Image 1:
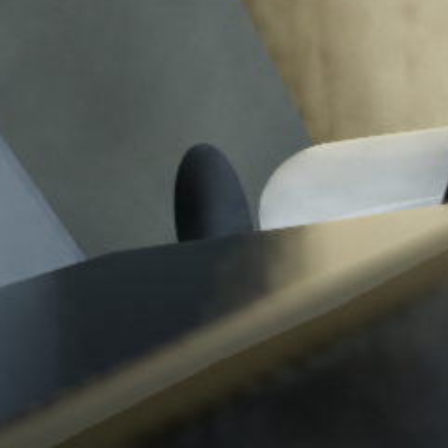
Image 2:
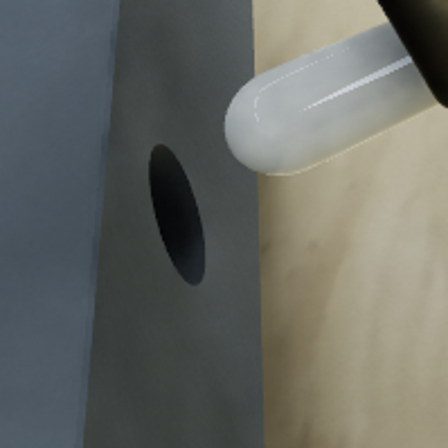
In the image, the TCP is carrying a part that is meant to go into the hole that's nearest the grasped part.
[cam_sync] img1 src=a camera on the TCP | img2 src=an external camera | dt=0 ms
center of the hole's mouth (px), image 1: (216, 228)
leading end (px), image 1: (268, 222)
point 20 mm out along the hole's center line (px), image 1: (391, 200)
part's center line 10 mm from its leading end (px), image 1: (356, 208)
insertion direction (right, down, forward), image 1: [-0.93, 0.17, 0.32]
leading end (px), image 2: (229, 145)
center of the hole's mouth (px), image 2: (178, 214)
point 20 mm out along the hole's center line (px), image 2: (329, 171)
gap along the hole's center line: 8.9 mm
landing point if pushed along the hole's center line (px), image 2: (163, 165)
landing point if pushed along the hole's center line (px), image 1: (189, 235)
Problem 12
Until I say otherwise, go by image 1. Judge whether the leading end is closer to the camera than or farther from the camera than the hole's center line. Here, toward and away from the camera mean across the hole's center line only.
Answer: closer
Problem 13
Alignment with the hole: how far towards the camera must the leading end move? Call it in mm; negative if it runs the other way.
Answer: -6.5
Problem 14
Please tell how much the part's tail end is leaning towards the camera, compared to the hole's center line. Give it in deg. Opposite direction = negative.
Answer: 8
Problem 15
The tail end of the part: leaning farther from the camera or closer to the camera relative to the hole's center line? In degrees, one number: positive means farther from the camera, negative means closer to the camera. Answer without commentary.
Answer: -8
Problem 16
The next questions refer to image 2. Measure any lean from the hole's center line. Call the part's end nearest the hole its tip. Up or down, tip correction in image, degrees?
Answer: Up 8°
